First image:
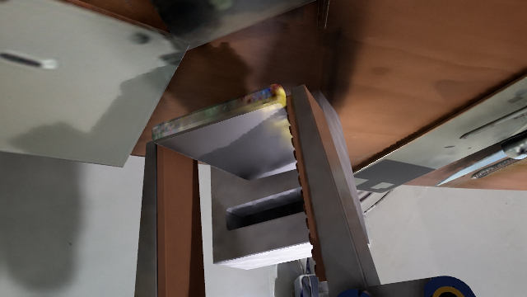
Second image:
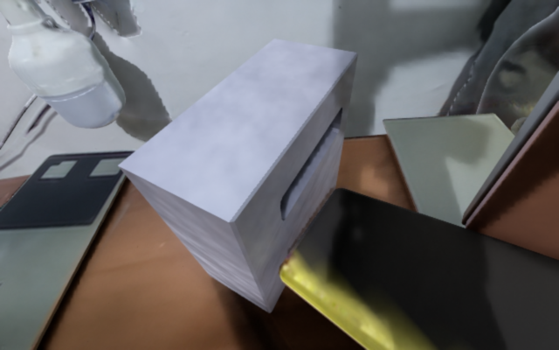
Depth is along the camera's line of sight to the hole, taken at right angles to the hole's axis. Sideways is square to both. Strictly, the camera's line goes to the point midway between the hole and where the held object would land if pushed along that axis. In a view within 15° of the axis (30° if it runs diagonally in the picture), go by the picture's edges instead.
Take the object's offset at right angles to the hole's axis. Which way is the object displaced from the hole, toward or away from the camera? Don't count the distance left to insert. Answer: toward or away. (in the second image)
away
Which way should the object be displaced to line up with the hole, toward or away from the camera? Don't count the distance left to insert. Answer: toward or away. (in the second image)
toward
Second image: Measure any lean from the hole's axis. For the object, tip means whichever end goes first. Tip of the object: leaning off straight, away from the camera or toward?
Away
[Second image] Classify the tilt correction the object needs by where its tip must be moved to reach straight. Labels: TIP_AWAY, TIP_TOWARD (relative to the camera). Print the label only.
TIP_TOWARD
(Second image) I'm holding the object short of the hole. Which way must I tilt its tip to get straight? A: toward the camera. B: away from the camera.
A
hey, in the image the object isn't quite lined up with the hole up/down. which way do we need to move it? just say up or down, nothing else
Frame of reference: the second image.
up
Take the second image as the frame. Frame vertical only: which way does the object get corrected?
Toward the top
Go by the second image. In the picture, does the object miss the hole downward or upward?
It misses downward in the picture.
